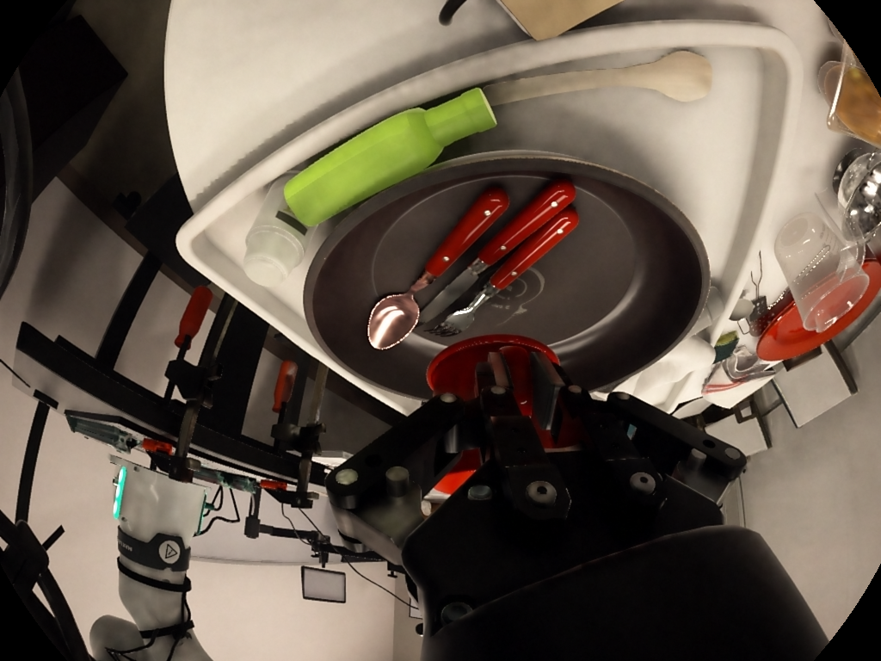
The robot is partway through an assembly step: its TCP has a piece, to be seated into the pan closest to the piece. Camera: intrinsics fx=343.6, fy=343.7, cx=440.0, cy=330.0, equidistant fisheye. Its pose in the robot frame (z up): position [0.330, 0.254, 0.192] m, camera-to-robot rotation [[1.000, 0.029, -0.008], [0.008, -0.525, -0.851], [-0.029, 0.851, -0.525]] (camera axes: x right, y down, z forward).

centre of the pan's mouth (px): (511, 342)
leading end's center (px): (493, 372)
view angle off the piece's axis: 59°
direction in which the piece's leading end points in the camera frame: [0.03, -0.78, 0.62]
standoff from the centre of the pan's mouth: 31 mm
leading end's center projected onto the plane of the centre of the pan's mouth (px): (491, 333)
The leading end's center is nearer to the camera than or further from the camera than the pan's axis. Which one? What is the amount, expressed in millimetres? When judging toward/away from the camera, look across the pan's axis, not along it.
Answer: 15 mm nearer
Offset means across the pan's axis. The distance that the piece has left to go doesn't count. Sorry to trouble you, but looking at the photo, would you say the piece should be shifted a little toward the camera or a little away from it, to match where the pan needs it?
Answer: away
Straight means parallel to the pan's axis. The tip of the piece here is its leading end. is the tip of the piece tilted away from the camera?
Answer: yes
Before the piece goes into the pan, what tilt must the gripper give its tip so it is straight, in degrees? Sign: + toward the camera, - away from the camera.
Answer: +6°
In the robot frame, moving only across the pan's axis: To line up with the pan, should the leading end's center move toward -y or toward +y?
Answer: -y
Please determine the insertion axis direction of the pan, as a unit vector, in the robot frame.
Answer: [0.00, 0.00, -1.00]
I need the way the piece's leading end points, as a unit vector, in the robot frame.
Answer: [0.00, -0.11, -0.99]
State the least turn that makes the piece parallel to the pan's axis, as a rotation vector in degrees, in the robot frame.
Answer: [7, 0, 0]
